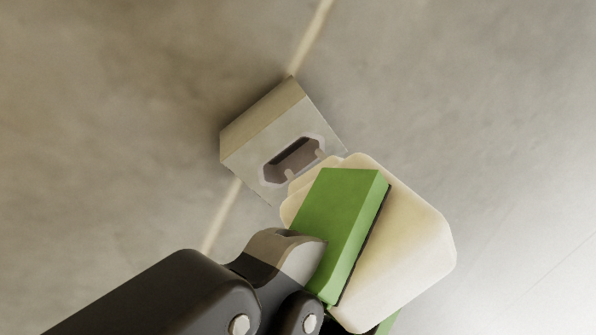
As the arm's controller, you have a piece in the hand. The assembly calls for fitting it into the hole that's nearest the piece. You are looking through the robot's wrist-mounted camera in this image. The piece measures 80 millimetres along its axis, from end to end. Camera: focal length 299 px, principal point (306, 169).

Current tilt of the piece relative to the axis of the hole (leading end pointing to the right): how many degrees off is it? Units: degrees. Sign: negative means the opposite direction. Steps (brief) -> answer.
Leading end at (303, 161)
50 mm back along its center line: (350, 221)
If it were straight, that would be at (335, 231)
The difference has a component of 17.6 px to the right
At about 2.75 px/mm, that's 17.6 / 2.75 = 6.4 mm
Its rear end leans asin(6.4 / 50) = 7° that way, so its leading end points to the left
So: -7
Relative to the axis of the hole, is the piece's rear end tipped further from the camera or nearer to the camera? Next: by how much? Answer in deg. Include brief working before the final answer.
If it were straight, the piece would be seen about 34° from end-on
It's seen about 33° from end-on
Its rear end leans 34 - 33 = 1° nearer to the camera, so its leading end points further from the camera
So: Nearer, 1°
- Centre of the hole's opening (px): (291, 161)
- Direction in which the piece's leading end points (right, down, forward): [-0.35, -0.45, 0.82]
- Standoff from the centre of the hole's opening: 2.8 mm
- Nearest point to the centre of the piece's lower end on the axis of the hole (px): (292, 164)
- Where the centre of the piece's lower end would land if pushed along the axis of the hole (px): (301, 159)
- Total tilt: 7°
